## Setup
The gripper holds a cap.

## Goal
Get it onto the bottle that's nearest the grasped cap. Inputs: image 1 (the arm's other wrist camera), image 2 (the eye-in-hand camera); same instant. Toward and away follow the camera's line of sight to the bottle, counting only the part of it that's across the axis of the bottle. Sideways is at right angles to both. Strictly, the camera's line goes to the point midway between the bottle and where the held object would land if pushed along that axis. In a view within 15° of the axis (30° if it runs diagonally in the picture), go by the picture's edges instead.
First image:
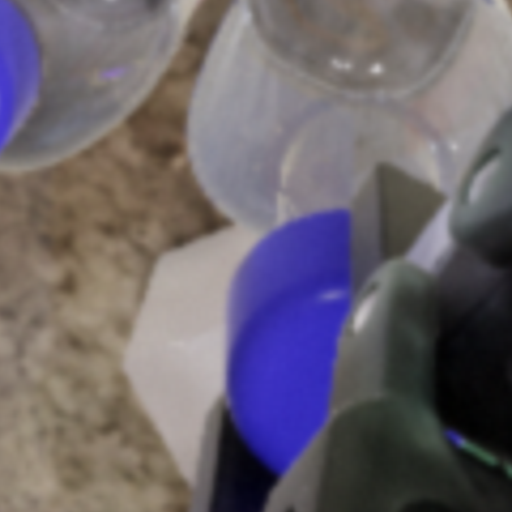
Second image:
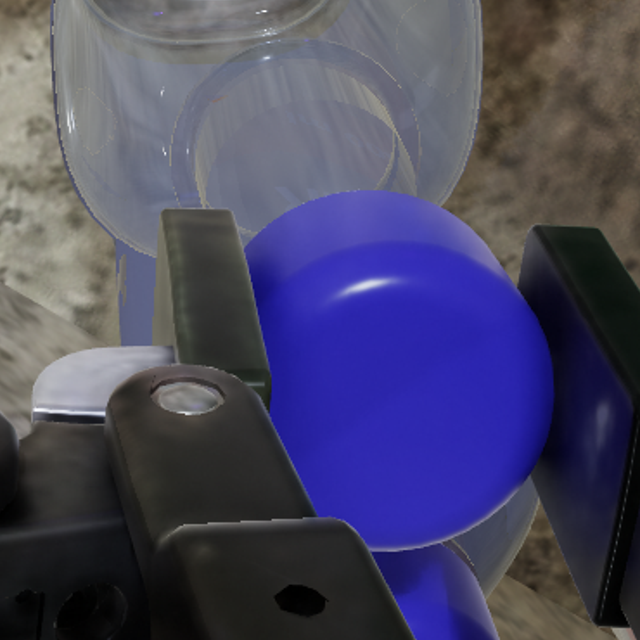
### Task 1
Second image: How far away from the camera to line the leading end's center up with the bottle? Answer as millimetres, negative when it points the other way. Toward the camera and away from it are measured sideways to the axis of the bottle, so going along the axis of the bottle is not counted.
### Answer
-1.9
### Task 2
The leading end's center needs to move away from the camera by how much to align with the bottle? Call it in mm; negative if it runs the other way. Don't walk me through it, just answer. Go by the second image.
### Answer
-1.9
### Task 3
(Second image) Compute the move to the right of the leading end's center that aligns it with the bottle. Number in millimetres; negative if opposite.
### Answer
-0.5
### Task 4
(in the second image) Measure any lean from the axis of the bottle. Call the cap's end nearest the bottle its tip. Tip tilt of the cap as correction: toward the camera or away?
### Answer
As correction, the tip should be tilted 6° toward the camera.
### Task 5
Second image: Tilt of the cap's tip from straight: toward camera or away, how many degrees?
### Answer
Away, 6°
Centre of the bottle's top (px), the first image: (358, 217)
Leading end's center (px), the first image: (342, 314)
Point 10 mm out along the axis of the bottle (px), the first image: (358, 245)
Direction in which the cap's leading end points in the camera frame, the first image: [0.05, -0.34, 0.94]
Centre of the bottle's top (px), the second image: (310, 200)
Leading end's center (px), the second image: (361, 333)
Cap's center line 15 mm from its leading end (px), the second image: (387, 393)
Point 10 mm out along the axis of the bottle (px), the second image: (321, 235)
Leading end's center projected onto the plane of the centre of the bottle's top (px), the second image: (319, 212)
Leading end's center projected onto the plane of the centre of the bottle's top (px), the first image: (346, 219)
